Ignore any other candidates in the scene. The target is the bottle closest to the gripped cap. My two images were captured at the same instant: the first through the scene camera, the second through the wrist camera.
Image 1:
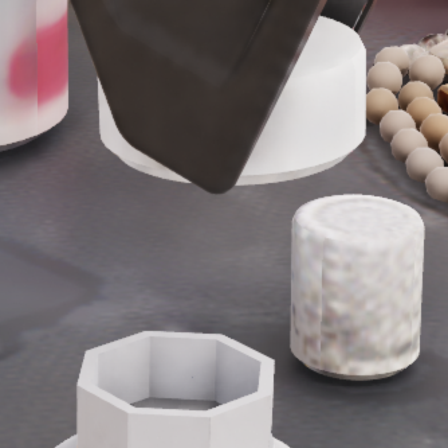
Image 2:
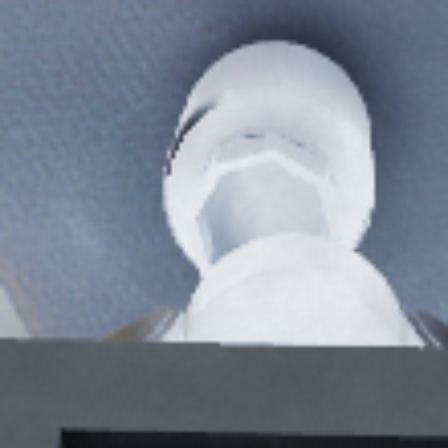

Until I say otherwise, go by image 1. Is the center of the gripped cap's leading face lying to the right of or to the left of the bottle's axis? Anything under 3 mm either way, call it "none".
right
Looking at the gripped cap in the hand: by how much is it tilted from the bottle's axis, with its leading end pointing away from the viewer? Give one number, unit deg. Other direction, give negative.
-1
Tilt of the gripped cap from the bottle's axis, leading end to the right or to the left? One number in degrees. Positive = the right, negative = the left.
2
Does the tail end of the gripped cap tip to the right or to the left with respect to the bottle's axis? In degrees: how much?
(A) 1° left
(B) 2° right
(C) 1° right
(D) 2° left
D
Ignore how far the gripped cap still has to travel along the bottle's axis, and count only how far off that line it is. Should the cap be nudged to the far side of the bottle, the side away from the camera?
No
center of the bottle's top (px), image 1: (177, 372)
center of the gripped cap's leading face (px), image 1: (233, 145)
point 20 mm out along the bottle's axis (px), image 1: (180, 195)
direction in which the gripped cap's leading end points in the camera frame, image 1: [0.02, 0.88, 0.47]
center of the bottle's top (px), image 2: (263, 227)
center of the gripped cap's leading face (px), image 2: (294, 342)
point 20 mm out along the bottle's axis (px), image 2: (257, 292)
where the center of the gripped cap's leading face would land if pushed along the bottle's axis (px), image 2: (297, 256)
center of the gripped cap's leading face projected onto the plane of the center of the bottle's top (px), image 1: (226, 360)
